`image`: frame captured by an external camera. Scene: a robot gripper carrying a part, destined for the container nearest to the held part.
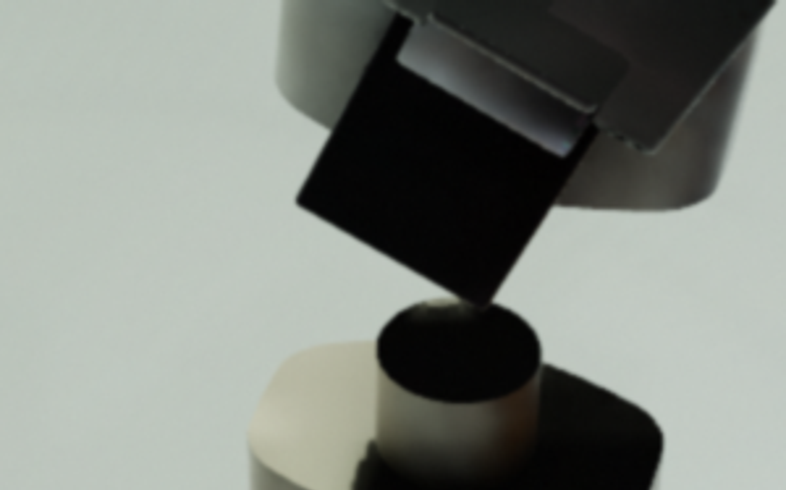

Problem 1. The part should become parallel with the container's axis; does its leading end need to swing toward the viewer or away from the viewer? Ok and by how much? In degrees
toward, 2°
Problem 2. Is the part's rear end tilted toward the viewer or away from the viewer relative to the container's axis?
toward
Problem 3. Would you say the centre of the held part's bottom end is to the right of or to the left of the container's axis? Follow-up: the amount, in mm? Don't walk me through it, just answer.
right, 4.1 mm
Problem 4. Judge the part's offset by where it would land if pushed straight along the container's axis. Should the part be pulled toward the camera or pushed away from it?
pushed
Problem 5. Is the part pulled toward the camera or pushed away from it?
pulled
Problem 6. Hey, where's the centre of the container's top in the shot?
(458, 348)
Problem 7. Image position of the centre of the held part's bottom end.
(508, 97)
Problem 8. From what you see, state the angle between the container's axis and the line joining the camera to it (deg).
50°
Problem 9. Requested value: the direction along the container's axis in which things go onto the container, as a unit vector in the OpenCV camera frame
[-0.02, 0.72, 0.69]
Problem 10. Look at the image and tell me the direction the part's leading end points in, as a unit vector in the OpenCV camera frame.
[-0.12, 0.69, 0.71]
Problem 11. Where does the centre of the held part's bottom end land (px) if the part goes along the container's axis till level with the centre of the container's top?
(496, 369)
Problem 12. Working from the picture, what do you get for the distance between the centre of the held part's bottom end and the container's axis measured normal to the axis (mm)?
5.2 mm
